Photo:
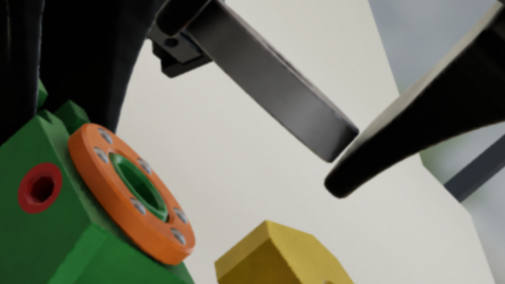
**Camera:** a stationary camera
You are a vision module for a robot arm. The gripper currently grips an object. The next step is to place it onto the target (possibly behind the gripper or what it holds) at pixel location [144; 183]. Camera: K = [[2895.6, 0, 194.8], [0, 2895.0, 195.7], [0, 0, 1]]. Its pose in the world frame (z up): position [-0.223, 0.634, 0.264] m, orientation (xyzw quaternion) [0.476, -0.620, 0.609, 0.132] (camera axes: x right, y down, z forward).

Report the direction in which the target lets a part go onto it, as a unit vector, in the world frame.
[0.00, 0.00, -1.00]
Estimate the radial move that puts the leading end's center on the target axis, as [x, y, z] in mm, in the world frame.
[2.1, -0.5, 0.0]
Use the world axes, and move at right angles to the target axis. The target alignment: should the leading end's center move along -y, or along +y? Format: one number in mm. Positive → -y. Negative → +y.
1
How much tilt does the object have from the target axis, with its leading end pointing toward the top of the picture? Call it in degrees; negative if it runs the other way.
-7
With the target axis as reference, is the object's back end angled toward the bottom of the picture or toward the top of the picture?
Up
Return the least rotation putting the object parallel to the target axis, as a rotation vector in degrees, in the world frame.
[-4, -9, 0]
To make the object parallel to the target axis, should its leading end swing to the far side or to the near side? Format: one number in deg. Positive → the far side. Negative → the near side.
8
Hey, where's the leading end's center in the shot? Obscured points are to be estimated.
x=257, y=96
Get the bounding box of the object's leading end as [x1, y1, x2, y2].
[184, 28, 330, 164]
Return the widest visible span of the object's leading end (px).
199 px
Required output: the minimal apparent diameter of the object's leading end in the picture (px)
10 px
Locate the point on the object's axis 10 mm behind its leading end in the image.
x=286, y=65
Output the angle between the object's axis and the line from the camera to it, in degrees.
87°
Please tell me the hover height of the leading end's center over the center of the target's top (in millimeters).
35 mm
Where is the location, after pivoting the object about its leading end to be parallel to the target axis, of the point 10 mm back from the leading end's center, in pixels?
x=289, y=69
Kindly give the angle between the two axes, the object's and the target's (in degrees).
10°
